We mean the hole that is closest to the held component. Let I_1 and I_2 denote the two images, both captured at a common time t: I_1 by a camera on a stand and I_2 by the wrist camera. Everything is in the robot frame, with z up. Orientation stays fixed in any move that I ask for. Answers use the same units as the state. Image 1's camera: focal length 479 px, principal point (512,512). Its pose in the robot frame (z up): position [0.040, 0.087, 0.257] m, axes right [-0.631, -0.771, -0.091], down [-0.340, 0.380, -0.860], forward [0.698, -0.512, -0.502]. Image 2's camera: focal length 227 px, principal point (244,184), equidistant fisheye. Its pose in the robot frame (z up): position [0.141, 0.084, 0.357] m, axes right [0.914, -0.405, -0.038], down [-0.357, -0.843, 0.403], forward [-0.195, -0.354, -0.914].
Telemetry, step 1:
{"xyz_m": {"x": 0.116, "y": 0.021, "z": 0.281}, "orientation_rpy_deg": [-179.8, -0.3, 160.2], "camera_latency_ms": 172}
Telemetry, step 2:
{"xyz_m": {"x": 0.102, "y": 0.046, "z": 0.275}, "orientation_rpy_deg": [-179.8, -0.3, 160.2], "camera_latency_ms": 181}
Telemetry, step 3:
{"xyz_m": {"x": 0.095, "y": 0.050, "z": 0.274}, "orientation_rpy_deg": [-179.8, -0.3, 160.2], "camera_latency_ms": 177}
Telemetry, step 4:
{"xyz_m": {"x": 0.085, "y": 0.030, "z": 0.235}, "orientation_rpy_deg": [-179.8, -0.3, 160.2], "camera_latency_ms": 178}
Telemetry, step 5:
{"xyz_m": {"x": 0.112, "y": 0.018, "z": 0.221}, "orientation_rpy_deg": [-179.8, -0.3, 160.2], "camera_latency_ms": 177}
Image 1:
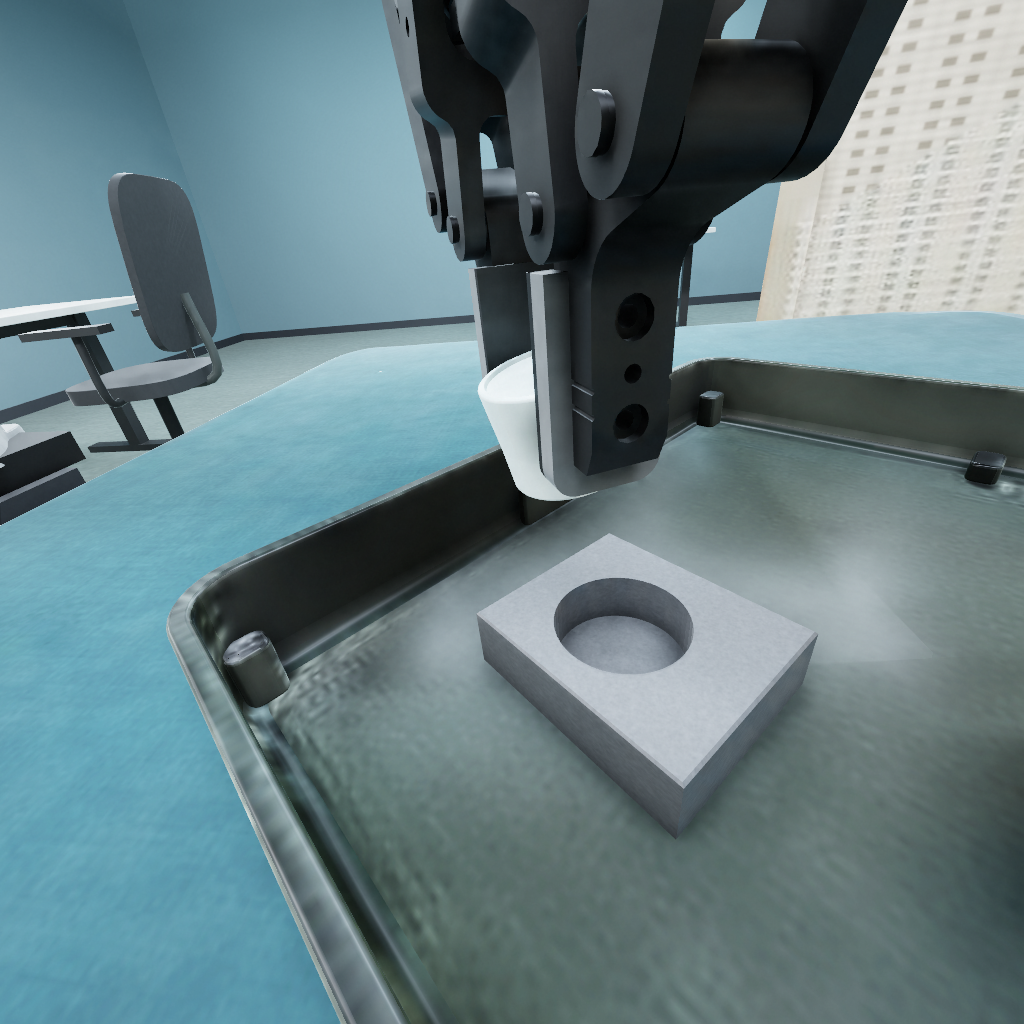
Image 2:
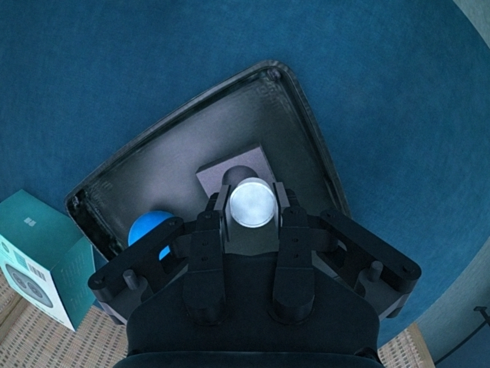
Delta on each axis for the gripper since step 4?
{"x": 0.027, "y": -0.012, "z": -0.014}

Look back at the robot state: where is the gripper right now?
{"x": 0.112, "y": 0.018, "z": 0.221}
